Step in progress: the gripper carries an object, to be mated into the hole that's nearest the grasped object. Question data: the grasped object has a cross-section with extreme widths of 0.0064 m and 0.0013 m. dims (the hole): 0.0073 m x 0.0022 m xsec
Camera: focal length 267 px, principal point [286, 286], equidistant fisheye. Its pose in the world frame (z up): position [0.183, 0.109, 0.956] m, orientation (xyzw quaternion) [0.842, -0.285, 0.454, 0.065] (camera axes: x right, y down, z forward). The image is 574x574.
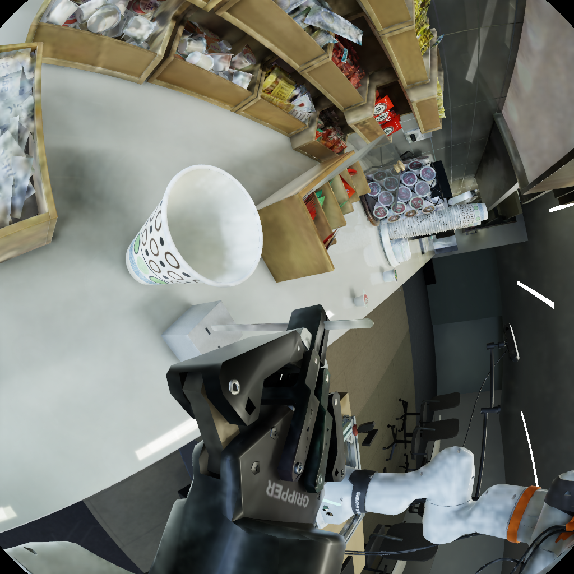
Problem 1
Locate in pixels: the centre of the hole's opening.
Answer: [208, 331]
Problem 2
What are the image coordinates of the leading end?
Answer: [212, 327]
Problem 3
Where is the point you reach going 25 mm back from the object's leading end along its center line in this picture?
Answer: [231, 327]
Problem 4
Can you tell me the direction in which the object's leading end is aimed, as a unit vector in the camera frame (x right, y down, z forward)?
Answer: [-0.81, 0.11, 0.57]
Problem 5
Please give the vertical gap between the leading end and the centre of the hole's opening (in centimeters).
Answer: 0.59
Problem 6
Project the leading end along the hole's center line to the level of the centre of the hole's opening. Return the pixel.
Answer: [208, 328]
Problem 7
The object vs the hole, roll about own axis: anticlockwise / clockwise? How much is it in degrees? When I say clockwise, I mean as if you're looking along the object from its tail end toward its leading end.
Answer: Can't tell exactly from this view: somewhere between 19 degrees clockwise and 22 degrees anticlockwise. I'd look again from closer, or from another side.
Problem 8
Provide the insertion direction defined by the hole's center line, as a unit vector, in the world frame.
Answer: [0.00, 0.00, -1.00]
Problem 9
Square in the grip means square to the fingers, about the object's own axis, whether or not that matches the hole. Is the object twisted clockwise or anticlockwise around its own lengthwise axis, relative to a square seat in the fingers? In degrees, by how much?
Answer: Can't tell exactly from this view: probably between 31 degrees clockwise and 10 degrees anticlockwise. A closer look or another angle would help.
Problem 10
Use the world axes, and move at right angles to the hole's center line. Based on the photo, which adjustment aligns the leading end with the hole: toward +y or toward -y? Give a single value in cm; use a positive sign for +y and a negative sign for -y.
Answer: -0.20
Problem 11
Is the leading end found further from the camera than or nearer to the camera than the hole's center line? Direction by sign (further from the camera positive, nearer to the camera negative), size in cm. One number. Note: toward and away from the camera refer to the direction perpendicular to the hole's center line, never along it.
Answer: 0.03
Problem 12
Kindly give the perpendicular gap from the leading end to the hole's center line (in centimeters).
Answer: 0.27
